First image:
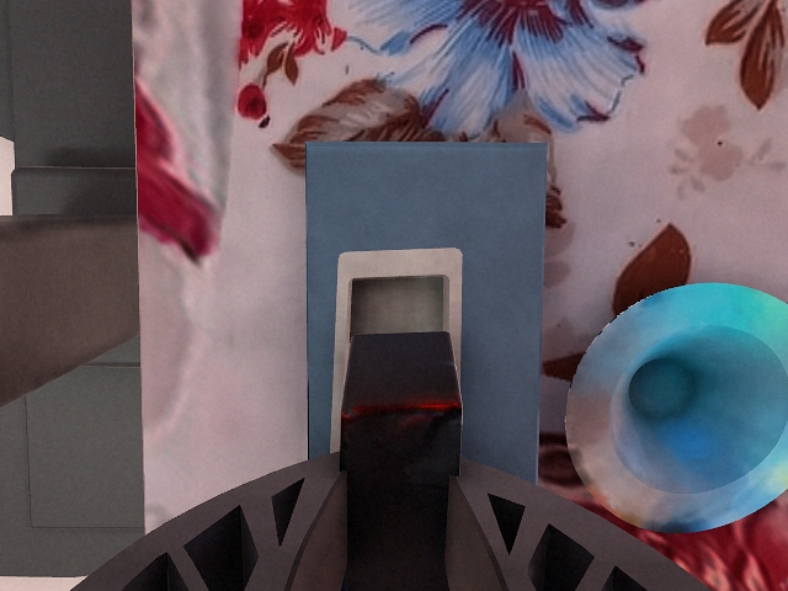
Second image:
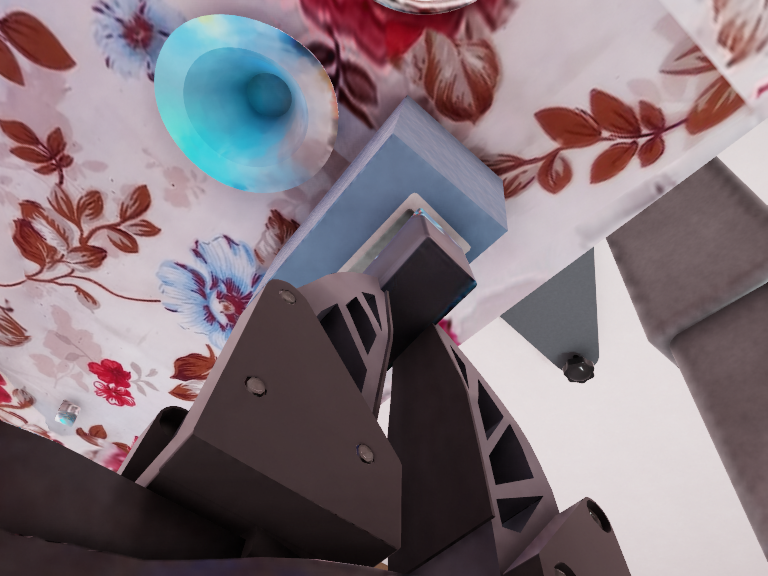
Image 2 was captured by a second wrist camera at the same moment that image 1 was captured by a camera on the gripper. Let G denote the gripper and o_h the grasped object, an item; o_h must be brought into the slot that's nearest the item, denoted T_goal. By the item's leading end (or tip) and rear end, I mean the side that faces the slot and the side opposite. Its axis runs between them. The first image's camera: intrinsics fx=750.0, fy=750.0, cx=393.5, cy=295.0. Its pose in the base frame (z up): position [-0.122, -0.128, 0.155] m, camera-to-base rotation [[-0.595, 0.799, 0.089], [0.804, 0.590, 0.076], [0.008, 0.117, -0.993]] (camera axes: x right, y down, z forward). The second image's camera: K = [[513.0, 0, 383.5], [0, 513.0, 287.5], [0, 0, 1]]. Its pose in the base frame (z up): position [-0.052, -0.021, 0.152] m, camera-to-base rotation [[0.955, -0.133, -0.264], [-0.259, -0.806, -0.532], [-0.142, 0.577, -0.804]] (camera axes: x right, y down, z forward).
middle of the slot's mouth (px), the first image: (393, 394)
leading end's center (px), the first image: (395, 440)
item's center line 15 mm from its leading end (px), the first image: (394, 491)
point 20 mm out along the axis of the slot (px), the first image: (394, 424)
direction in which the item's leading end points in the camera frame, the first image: [0.00, -0.35, 0.93]
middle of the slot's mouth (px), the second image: (388, 273)
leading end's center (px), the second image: (395, 278)
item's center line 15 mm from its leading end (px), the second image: (398, 300)
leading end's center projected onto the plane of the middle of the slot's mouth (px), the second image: (399, 262)
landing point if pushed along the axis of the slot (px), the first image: (394, 425)
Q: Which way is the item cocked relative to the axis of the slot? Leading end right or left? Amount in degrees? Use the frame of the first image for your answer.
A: 1° right
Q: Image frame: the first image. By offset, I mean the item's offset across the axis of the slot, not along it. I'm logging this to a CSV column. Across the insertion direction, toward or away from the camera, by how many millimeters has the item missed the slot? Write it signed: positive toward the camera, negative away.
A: -6.1
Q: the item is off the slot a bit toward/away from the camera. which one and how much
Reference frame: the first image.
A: away, 6.1 mm
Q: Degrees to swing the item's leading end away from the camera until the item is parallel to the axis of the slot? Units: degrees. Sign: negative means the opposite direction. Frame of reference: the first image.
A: 14
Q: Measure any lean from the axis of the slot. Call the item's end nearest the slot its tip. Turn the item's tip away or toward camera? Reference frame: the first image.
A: away
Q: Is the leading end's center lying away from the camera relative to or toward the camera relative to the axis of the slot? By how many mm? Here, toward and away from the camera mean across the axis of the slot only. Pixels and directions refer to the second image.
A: 5.5 mm toward
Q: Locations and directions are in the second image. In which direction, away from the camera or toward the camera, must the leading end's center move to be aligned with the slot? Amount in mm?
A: 5.5 mm away
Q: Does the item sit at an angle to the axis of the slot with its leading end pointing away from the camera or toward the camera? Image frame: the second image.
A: away
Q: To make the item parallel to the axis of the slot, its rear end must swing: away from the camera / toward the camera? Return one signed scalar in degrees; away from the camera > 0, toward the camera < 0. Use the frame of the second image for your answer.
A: 12
